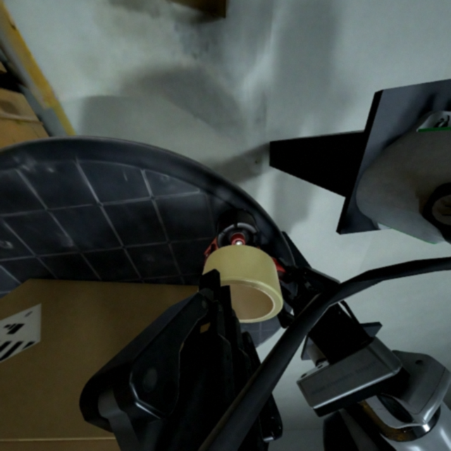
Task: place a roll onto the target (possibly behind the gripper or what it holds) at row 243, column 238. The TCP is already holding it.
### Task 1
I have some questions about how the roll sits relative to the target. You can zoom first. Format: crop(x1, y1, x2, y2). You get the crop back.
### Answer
crop(200, 230, 320, 350)
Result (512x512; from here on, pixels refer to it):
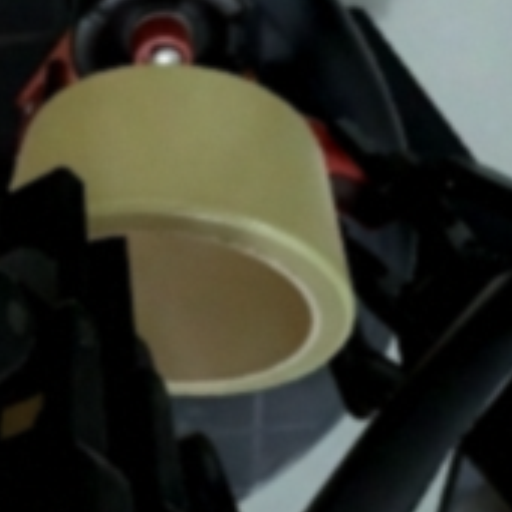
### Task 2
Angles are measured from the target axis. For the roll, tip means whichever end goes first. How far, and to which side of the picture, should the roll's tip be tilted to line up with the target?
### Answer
8.5° to the left
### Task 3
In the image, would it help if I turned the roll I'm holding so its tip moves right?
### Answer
No
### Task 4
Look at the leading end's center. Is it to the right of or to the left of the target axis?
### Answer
left
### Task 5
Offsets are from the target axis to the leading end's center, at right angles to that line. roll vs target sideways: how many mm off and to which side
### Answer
3.9 mm, left
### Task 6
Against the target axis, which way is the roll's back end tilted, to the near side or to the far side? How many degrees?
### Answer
far side, 5.1°
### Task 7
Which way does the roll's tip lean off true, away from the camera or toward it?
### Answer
Toward
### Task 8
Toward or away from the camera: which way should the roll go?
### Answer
Toward the camera
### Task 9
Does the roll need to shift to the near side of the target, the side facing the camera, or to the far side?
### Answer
near
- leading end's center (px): x=169, y=169
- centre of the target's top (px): x=163, y=60
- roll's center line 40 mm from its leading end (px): x=165, y=286
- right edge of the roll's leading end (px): x=322, y=167
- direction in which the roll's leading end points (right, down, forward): [0.11, -0.57, 0.81]
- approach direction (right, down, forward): [-0.02, -0.48, 0.88]
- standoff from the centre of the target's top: 45.4 mm
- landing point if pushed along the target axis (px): x=156, y=84
